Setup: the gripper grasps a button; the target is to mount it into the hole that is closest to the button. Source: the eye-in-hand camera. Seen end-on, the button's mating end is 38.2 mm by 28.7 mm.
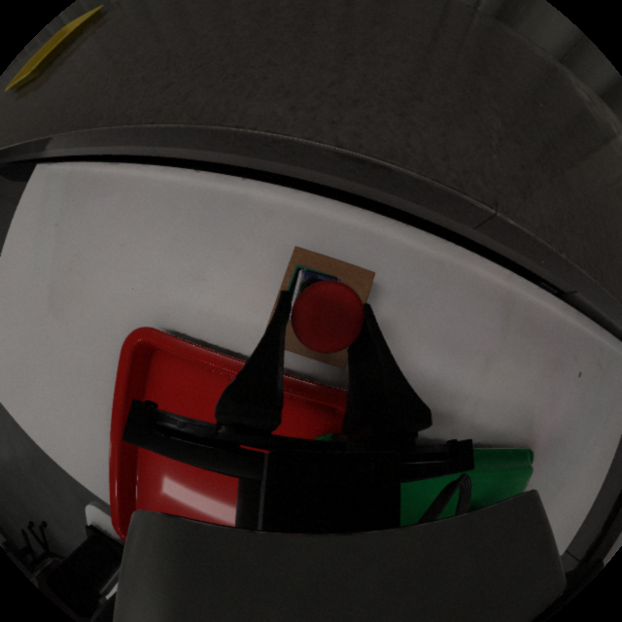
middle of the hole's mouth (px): (307, 297)
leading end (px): (312, 296)
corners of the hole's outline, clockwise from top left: (297, 266), (335, 278), (318, 328), (280, 315)
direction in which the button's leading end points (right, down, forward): [-0.12, -0.21, 0.97]
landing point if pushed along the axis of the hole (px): (312, 297)
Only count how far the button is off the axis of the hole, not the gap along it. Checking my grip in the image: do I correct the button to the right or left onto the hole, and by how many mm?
Left, 3.6 mm
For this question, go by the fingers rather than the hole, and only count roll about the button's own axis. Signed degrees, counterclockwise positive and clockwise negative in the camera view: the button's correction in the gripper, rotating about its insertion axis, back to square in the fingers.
3°
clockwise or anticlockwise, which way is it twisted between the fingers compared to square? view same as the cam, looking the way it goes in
clockwise
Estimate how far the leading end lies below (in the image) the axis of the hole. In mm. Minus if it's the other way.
0.5
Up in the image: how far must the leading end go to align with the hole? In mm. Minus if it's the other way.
0.5
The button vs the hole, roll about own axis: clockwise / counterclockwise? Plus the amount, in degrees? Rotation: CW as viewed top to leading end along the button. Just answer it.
counterclockwise, 5°
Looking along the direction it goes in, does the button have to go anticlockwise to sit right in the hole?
No
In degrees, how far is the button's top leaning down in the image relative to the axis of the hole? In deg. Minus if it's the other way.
17
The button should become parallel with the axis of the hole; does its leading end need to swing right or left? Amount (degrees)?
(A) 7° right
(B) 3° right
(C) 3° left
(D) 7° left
A
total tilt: 18°
